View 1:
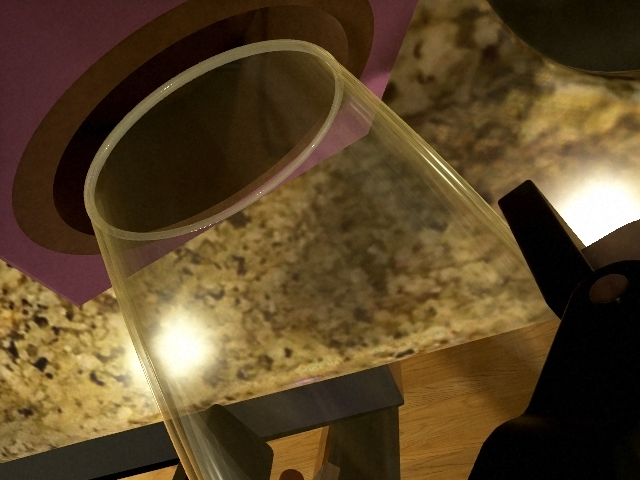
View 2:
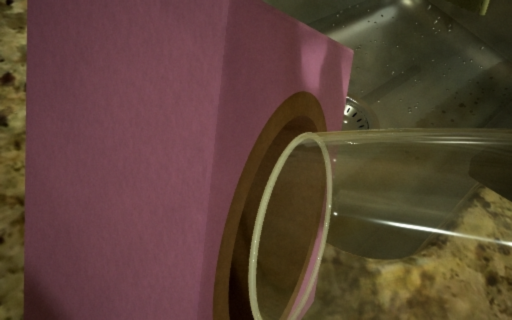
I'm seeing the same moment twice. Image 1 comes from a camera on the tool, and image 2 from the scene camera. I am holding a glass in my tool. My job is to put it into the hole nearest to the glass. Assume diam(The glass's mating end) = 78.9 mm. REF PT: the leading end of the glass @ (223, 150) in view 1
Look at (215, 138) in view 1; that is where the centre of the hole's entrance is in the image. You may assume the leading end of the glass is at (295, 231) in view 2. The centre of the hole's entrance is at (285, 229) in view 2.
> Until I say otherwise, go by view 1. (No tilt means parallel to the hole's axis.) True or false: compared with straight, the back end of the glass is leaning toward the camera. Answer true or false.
true

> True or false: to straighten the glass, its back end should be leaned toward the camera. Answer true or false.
false

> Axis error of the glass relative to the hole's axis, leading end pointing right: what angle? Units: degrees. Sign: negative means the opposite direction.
2

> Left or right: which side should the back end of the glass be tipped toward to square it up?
Right

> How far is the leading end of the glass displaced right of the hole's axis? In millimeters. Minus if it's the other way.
0

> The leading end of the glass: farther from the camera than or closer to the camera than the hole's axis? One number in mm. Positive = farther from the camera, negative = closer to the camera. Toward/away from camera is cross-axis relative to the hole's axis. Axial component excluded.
0
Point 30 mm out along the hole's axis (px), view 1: (284, 235)
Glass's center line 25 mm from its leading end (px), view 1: (277, 232)
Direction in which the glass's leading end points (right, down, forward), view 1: [-0.54, -0.80, 0.26]
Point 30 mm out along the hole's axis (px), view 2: (372, 253)
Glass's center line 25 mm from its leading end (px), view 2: (368, 248)
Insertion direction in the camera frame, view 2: [-0.90, -0.19, 0.40]
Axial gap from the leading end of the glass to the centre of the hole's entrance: 4 mm
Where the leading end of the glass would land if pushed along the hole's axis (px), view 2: (285, 228)
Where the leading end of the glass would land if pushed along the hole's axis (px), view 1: (214, 138)
